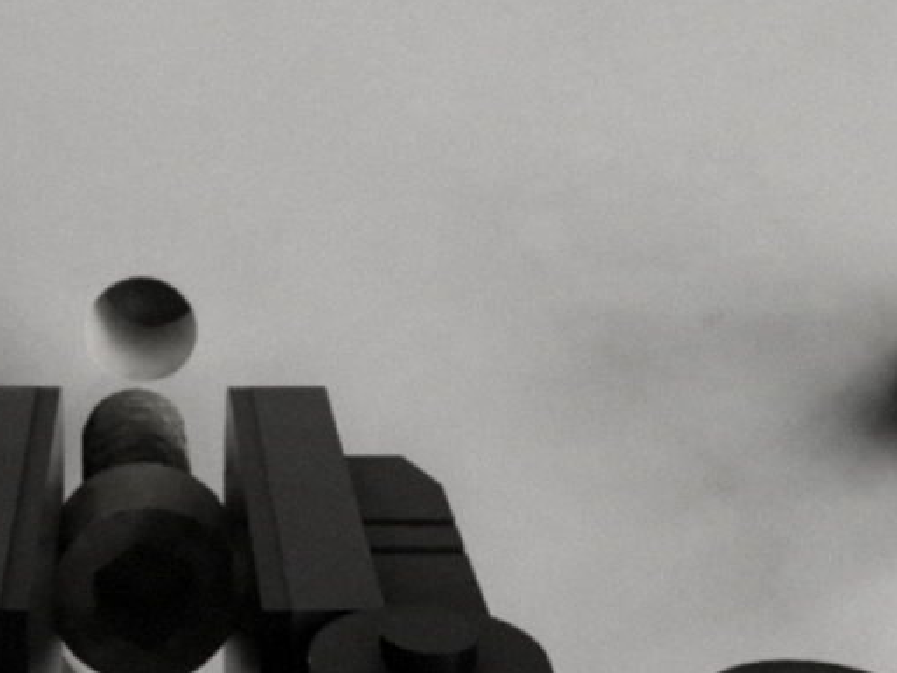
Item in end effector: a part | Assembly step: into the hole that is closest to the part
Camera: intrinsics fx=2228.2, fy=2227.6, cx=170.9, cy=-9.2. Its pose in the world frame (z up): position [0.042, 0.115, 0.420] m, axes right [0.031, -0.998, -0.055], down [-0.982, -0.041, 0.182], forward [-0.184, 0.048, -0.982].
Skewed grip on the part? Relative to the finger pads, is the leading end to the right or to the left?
Left
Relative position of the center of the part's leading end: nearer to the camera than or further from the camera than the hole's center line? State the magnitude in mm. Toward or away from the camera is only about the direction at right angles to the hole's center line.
Further, 4 mm
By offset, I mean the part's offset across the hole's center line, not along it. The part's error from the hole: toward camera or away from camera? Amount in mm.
Away from camera, 4 mm.
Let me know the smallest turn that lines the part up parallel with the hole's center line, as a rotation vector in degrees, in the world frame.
[-6, 0, 0]
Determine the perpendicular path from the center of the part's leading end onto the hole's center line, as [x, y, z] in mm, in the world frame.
[4.5, 0.4, 0.0]
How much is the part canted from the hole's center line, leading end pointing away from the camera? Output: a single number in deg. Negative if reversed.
1
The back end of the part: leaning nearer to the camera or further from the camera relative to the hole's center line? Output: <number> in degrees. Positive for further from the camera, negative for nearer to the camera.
-1
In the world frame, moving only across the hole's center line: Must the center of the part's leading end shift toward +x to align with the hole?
Yes
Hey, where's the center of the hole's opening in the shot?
[141, 330]
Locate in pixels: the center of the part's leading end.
[134, 437]
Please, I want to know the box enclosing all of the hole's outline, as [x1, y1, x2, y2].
[87, 278, 194, 381]
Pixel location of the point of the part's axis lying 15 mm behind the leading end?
[139, 515]
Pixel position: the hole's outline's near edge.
[151, 279]
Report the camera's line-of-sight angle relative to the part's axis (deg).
22°
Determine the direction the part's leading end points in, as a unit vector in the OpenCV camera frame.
[-0.04, -0.18, 0.98]
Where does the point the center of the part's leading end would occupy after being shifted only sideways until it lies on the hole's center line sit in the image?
[130, 382]
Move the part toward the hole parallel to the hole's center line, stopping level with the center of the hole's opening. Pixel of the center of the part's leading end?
[144, 381]
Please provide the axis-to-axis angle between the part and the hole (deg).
6°
